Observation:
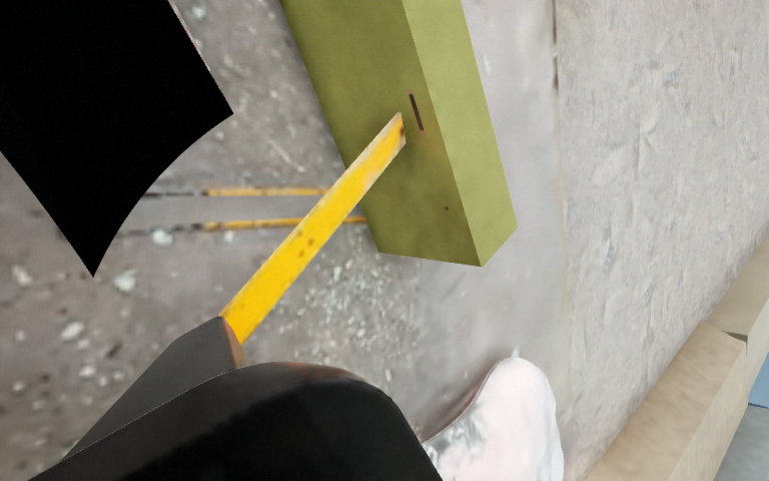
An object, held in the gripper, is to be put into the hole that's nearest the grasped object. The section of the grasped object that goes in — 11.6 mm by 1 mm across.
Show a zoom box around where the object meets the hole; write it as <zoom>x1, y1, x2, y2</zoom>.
<zoom>290, 60, 460, 230</zoom>
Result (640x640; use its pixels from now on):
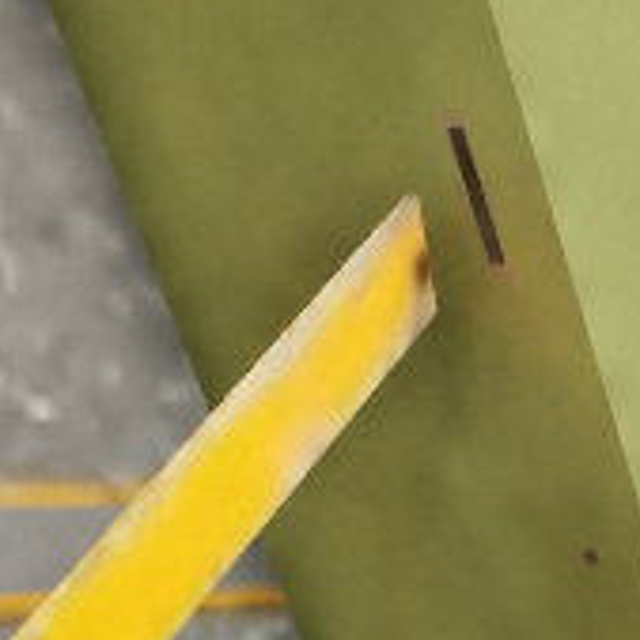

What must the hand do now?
Swing the object's tail end 9 degrees toward the top of the picture and 8 degrees further from the camera, pivoting on its leading end. Turn it 14 degrees anticlockwise, as seen from its tail end. Move the object 1.2 mm toward the top of the picture and 5.9 mm nearer to the camera. Then guide it straight in.

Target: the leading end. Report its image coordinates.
(423, 252)

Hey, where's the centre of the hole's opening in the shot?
(476, 197)

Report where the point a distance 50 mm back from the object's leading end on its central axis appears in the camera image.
(125, 609)

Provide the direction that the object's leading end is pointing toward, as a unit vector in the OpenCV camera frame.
[0.43, -0.63, 0.64]

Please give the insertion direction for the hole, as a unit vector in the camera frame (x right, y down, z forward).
[0.61, -0.54, 0.58]

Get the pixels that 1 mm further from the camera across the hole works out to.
8.8

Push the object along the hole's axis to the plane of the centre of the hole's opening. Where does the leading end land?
(443, 238)

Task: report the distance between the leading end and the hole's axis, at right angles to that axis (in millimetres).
6.1 mm
